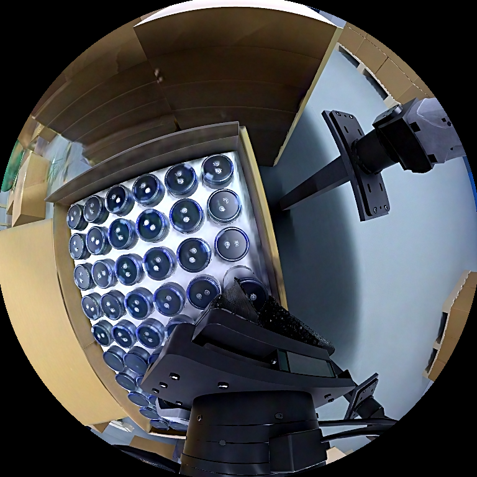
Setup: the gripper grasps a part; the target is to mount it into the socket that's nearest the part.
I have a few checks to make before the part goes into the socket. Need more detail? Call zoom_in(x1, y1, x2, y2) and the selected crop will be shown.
zoom_in(200, 230, 300, 330)
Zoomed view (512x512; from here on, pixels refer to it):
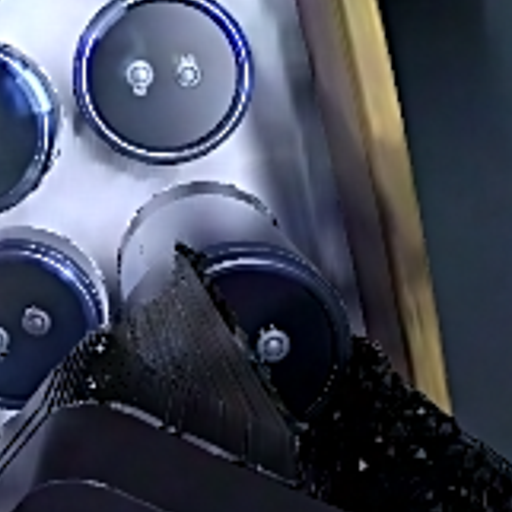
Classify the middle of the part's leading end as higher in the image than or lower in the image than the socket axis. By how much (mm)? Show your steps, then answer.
Leading end at (204, 275), socket at (202, 263)
Gap along the axis ≈ 9.1 mm
Pushed straight in, it lands at (200, 266)
Its miss has a component of 2.4 px toward the bottom of the picture
Scale that way ≈ 4.09 px/mm
Offset = 2.4 / 4.09 = 0.6 mm
So: Lower, 0.6 mm
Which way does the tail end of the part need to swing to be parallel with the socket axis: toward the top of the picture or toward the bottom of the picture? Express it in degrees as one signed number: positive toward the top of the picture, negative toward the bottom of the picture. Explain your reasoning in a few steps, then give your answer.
Leading end at (204, 275)
10 mm back along its center line: (211, 288)
If it were straight, that would be at (209, 286)
The difference has a component of 2.5 px toward the bottom of the picture
At about 4.46 px/mm, that's 2.5 / 4.46 = 0.6 mm
Its tail end leans asin(0.6 / 10) = 3° that way, so its leading end points toward the top of the picture
So: 3
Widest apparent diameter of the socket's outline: 167 px
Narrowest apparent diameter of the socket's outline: 158 px
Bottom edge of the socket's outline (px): (202, 342)
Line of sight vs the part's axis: 19°
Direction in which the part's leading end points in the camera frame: [-0.14, -0.03, 0.99]
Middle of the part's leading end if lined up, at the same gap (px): (207, 272)
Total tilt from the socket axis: 4°
